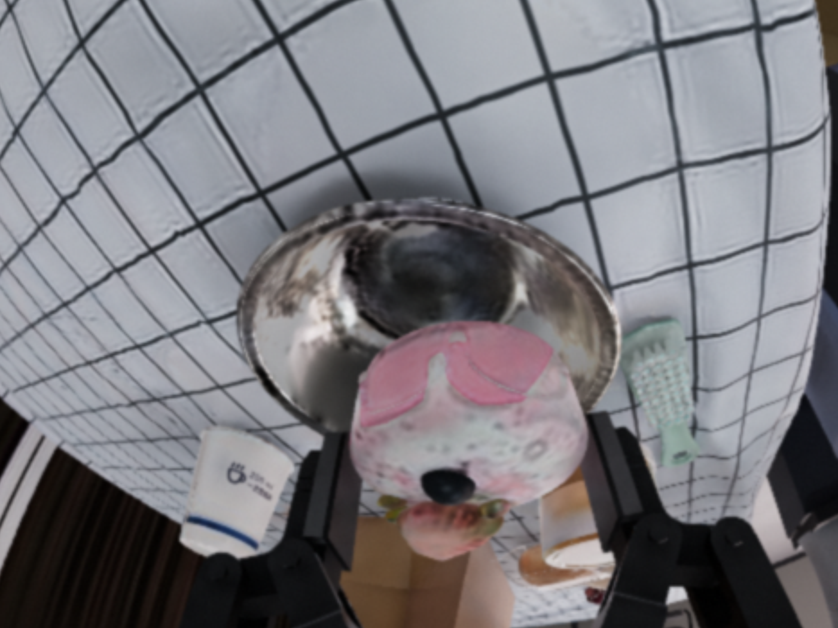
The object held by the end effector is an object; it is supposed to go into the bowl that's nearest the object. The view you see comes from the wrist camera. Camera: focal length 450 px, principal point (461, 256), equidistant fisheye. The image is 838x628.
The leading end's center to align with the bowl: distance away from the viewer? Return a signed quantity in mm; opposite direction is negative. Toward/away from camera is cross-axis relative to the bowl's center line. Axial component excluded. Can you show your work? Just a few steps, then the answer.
Leading end at (468, 382), bowl at (423, 375)
Gap along the axis ≈ 3.7 mm
Pushed straight in, it lands at (469, 373)
Its miss has a component of 4.9 px toward the viewer
Scale that way ≈ 1.83 px/mm
Offset = 4.9 / 1.83 = 2.7 mm
So: 2.7
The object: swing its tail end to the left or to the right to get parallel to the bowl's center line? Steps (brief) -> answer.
Leading end at (468, 382)
50 mm back along its center line: (479, 527)
If it were straight, that would be at (465, 524)
The difference has a component of 14.7 px to the right
At about 3.72 px/mm, that's 14.7 / 3.72 = 4.0 mm
Its tail end leans asin(4.0 / 50) = 5° that way, so its leading end points to the left
So: Left
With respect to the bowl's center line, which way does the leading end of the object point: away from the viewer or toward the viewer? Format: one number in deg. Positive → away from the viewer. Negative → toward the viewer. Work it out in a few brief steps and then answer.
If it were straight, the object would be seen about 52° from end-on
It's seen about 56° from end-on
Its tail end leans 56 - 52 = 4° away from the viewer, so its leading end points toward the viewer
So: -4
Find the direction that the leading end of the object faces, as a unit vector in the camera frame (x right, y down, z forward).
[-0.05, -0.64, 0.77]
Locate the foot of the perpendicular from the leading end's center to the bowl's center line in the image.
(422, 383)
